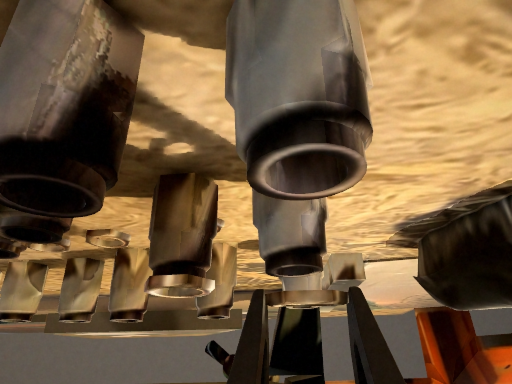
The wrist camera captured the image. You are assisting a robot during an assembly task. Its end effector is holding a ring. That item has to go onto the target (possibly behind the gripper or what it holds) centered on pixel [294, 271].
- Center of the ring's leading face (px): x=306, y=293
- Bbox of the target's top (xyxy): [265, 264, 323, 277]
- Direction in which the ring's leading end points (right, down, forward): [-0.02, -0.94, 0.35]
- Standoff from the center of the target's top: 9 mm
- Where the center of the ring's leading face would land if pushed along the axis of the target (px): x=304, y=267
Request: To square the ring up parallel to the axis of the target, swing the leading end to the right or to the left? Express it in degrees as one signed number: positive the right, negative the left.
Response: -1
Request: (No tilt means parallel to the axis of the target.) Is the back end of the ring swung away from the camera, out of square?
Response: Yes
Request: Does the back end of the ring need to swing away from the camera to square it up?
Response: No
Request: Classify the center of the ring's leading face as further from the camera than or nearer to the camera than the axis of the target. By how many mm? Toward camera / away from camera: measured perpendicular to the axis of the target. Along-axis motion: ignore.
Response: Nearer, 5 mm
